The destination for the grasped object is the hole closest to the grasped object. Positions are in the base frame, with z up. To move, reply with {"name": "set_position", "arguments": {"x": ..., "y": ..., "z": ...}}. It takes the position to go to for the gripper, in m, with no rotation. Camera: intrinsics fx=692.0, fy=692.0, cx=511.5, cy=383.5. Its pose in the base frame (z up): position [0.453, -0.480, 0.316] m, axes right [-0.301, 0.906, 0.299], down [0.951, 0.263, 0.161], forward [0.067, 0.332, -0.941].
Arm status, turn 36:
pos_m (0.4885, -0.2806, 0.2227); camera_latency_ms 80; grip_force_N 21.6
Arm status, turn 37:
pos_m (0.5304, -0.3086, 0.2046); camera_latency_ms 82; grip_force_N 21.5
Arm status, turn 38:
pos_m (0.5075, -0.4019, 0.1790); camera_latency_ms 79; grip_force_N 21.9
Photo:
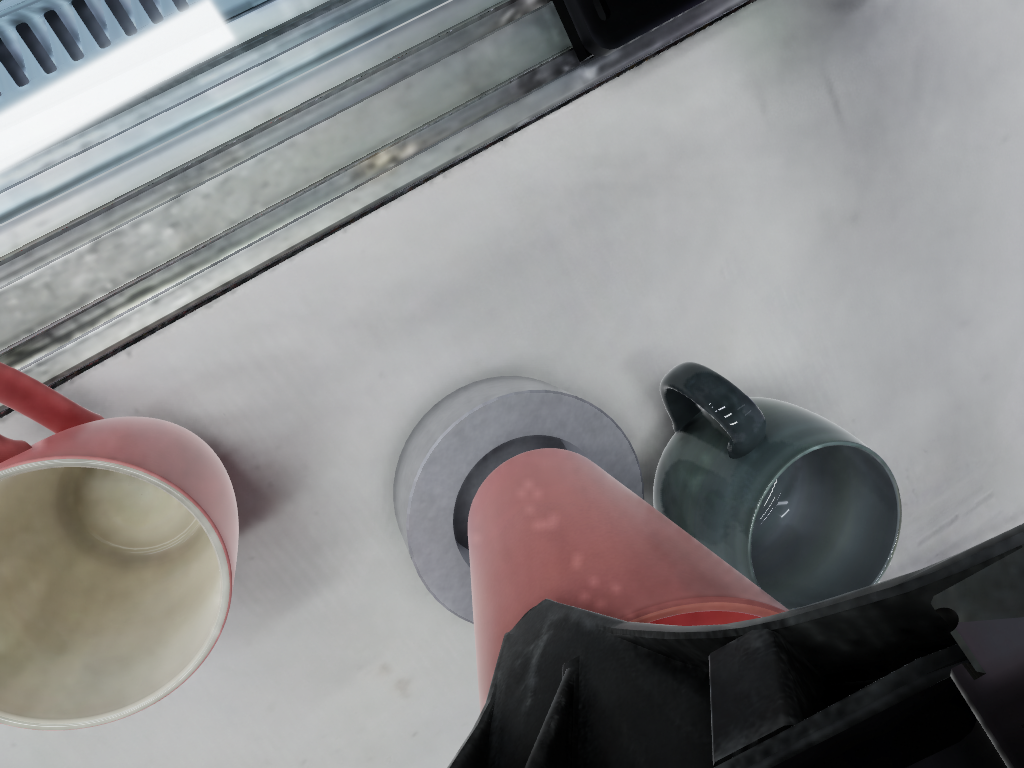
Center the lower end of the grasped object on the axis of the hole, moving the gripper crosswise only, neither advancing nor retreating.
{"name": "set_position", "arguments": {"x": 0.5135, "y": -0.3951, "z": 0.1790}}
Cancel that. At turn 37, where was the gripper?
(0.5304, -0.3086, 0.2046)
